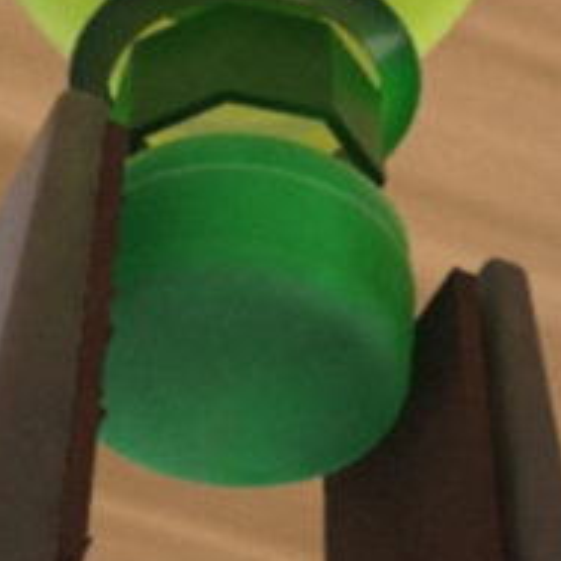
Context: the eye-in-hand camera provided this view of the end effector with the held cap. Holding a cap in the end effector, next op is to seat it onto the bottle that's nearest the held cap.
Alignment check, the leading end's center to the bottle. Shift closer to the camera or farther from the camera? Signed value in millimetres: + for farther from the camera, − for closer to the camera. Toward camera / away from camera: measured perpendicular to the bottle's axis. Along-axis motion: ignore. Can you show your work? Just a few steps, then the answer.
Leading end at (242, 253), bottle at (244, 193)
Gap along the axis ≈ 5.3 mm
Pushed straight on, it lands at (242, 209)
Its miss has a component of 15.4 px farther from the camera
Scale that way ≈ 7.99 px/mm
Offset = 15.4 / 7.99 = 1.9 mm
=> -1.9

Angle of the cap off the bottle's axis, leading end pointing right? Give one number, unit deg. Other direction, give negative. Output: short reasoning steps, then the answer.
Leading end at (242, 253)
10 mm back along its center line: (233, 341)
If it were straight, that would be at (242, 340)
The difference has a component of 8.7 px left
At about 11.99 px/mm, that's 8.7 / 11.99 = 0.7 mm
Its back end leans asin(0.7 / 10) = 4° that way, so its leading end points right
=> 4
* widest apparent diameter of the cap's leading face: 337 px
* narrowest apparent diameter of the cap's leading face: 227 px
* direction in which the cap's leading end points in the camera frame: [0.07, -0.72, 0.69]
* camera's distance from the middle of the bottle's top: 19.3 cm
